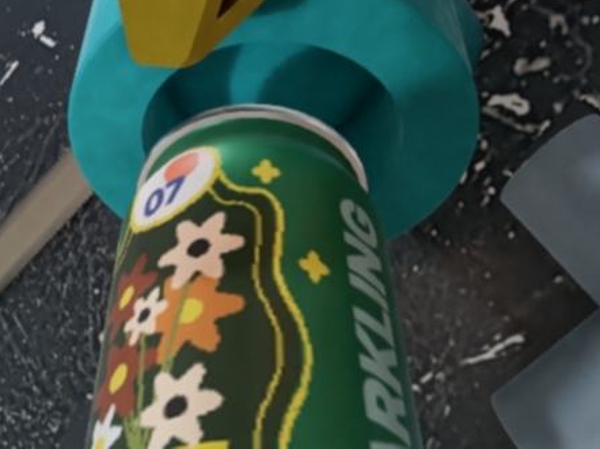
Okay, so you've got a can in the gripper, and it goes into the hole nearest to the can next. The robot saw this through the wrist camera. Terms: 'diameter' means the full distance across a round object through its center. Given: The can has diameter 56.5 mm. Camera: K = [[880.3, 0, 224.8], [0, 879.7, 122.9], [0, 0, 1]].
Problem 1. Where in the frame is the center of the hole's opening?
[271, 143]

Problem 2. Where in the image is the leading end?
[251, 196]

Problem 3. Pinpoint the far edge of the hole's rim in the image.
[269, 227]

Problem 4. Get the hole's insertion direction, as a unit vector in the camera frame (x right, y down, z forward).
[0.04, -0.69, 0.72]

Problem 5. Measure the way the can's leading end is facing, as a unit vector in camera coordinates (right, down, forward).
[0.02, -0.60, 0.80]

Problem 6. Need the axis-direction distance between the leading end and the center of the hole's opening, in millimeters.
9.7 mm

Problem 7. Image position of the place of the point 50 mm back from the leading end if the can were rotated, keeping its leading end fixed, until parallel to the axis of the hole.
[248, 394]

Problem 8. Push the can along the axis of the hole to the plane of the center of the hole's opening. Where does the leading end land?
[252, 165]

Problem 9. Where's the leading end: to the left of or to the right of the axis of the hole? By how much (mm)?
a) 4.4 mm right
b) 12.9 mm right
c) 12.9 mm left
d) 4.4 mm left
d

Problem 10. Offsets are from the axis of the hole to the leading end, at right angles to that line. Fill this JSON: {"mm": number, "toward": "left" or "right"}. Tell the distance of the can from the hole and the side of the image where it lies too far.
{"mm": 4.4, "toward": "left"}

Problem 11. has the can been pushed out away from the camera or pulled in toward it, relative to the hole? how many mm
pushed out away from the camera, 7.6 mm

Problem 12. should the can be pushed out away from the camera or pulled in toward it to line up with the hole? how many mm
pulled in toward the camera, 7.6 mm

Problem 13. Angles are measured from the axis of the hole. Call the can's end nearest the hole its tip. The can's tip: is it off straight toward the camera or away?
Away, by 7°.

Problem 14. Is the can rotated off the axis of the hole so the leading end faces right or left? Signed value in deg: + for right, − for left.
-1
